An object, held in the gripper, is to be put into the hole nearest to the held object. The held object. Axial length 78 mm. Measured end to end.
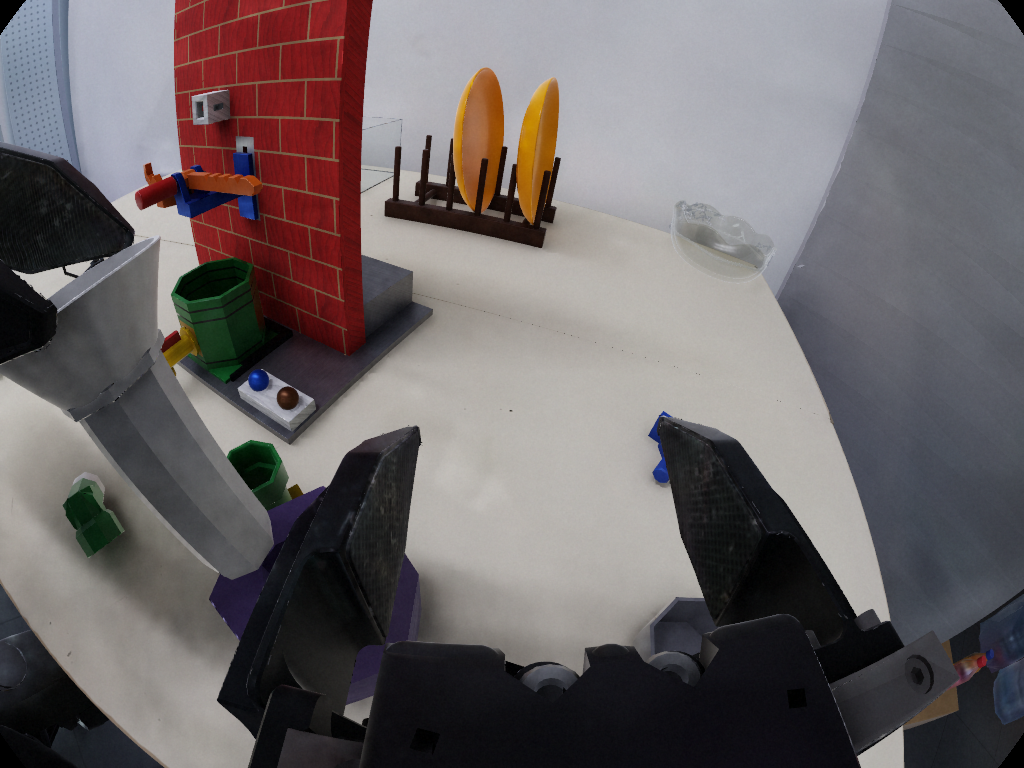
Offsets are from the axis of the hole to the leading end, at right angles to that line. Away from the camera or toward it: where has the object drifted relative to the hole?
Toward it
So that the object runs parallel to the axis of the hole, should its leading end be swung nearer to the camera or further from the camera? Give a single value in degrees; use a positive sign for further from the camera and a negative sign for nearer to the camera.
-5
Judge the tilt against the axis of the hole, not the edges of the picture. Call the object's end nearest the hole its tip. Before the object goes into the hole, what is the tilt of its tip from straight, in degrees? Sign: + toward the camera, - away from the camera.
-5°
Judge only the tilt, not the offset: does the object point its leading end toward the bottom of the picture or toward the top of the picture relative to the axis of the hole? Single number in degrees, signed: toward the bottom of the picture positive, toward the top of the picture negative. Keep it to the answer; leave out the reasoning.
-1
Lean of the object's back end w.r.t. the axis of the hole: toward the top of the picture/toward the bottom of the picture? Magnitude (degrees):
1 degree down
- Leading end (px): [242, 545]
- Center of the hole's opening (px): [290, 563]
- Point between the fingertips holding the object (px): [98, 291]
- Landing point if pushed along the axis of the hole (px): [292, 596]
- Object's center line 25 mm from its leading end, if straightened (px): [189, 482]
